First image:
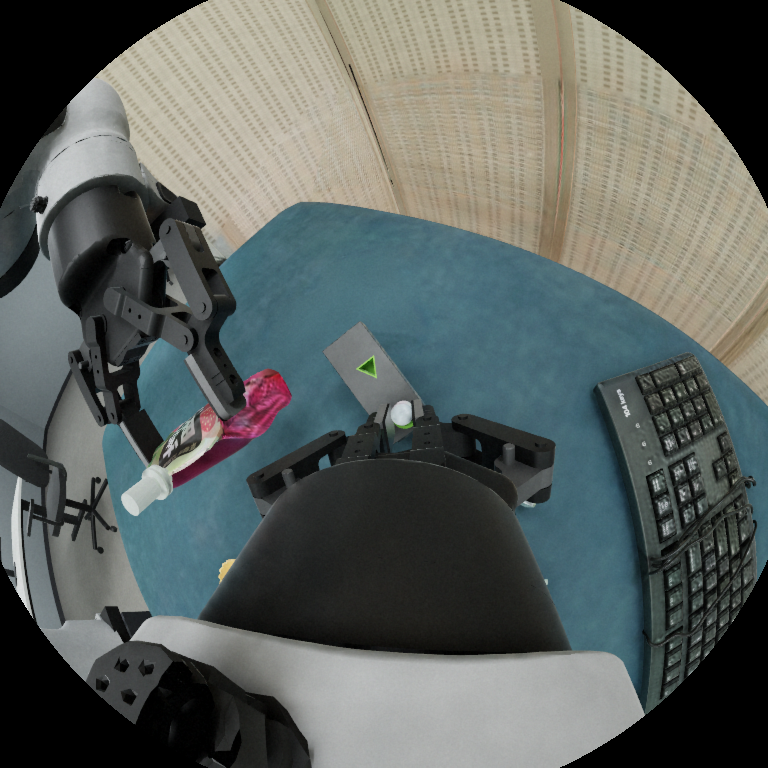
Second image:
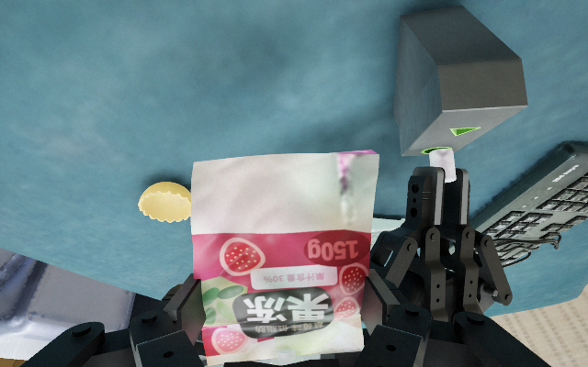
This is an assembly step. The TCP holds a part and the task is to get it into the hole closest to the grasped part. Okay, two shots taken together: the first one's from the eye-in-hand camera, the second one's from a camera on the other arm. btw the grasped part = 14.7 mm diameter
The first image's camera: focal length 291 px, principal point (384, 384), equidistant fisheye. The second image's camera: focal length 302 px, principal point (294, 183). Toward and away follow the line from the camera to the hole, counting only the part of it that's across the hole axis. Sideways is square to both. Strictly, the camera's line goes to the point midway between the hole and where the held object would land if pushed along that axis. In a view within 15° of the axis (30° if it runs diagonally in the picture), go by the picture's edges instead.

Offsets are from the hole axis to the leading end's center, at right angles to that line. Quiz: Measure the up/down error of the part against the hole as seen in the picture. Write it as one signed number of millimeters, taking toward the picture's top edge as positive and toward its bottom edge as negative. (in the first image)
+3.7 mm
